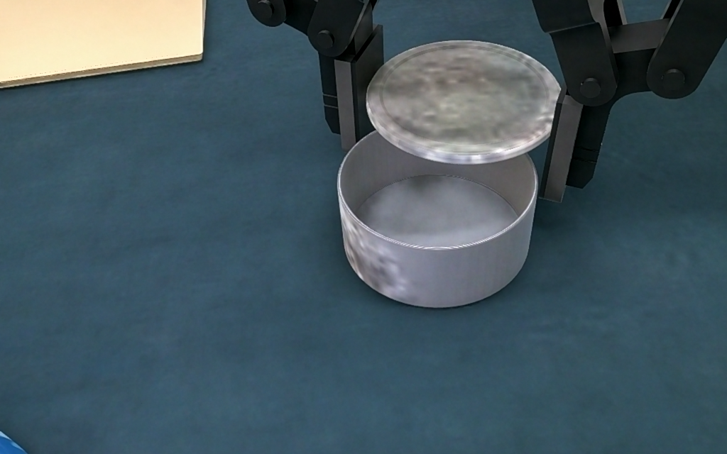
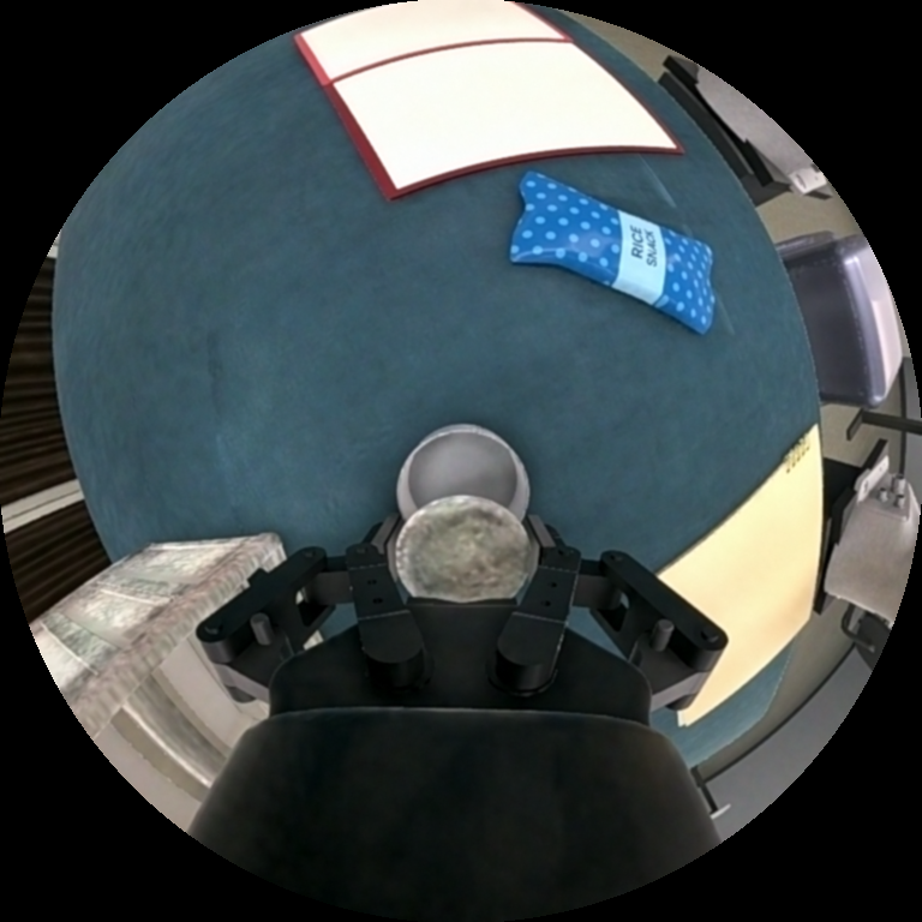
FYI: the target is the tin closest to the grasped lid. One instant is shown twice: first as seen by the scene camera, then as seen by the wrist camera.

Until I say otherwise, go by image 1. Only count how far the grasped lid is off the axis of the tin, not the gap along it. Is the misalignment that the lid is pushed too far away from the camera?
Yes
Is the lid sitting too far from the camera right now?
Yes
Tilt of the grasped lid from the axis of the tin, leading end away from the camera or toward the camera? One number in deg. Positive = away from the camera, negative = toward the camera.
1
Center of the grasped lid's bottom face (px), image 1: (462, 100)
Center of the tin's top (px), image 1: (436, 175)
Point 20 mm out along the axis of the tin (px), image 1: (437, 119)
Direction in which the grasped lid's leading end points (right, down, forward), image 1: [0.05, 0.69, 0.72]
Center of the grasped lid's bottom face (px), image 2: (463, 559)
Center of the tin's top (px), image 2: (463, 496)
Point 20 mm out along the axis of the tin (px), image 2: (463, 513)
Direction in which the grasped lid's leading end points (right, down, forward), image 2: [0.02, -0.20, 0.98]
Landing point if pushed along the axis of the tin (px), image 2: (463, 550)
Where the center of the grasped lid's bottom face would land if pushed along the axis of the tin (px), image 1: (461, 122)
